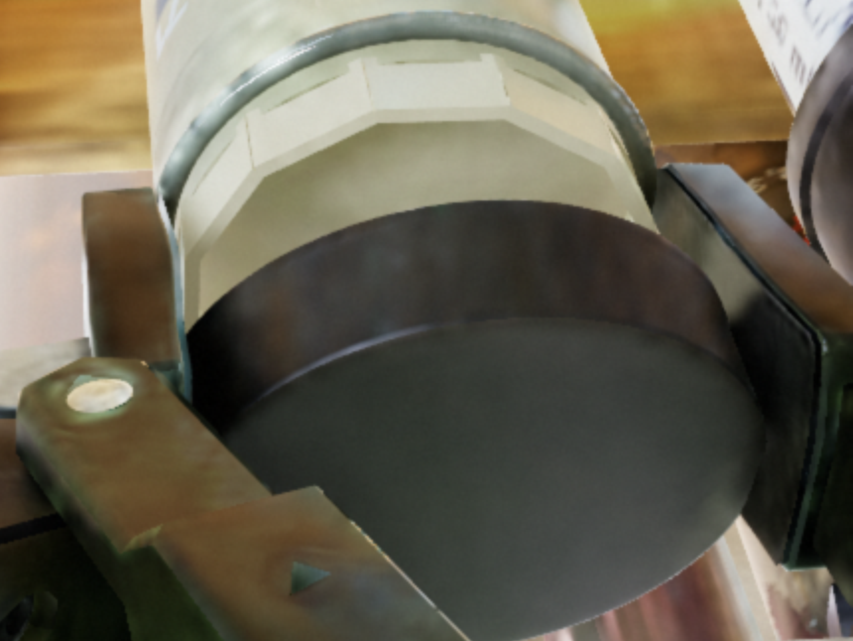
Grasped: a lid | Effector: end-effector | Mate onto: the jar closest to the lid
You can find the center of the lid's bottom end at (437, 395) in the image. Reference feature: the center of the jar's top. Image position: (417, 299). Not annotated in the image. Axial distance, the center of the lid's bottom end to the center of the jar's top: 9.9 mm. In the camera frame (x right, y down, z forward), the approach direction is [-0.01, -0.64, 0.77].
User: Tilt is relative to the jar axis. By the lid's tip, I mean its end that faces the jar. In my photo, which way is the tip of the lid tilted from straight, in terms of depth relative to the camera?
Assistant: Toward the camera
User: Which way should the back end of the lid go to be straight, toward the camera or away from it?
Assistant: Toward the camera, by 8°.
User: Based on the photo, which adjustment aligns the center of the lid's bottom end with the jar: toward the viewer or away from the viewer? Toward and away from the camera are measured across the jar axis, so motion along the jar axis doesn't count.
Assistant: toward
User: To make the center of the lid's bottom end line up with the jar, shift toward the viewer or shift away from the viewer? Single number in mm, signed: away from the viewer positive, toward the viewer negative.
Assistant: -2.6
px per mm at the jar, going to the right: 11.1
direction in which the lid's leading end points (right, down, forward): [-0.06, -0.74, 0.67]
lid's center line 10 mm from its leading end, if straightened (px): (457, 479)
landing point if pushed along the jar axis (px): (419, 320)
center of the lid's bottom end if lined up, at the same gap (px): (435, 374)
